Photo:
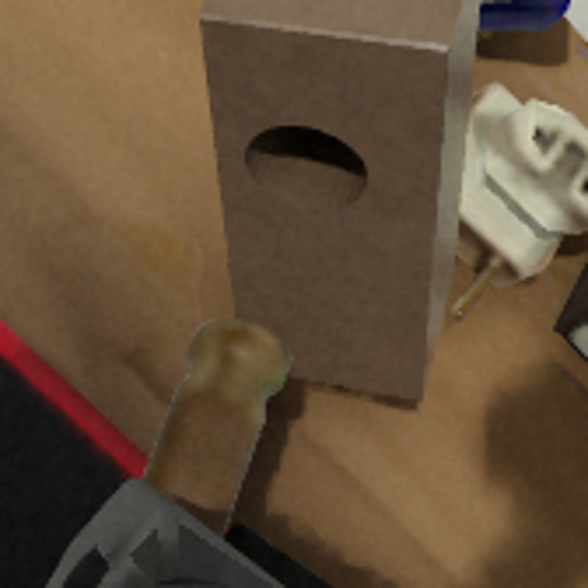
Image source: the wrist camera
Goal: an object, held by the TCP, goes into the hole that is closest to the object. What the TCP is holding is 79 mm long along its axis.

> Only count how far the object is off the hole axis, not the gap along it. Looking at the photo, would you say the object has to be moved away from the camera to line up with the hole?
No
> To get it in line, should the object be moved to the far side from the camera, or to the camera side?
To the camera side, 2.6 mm.
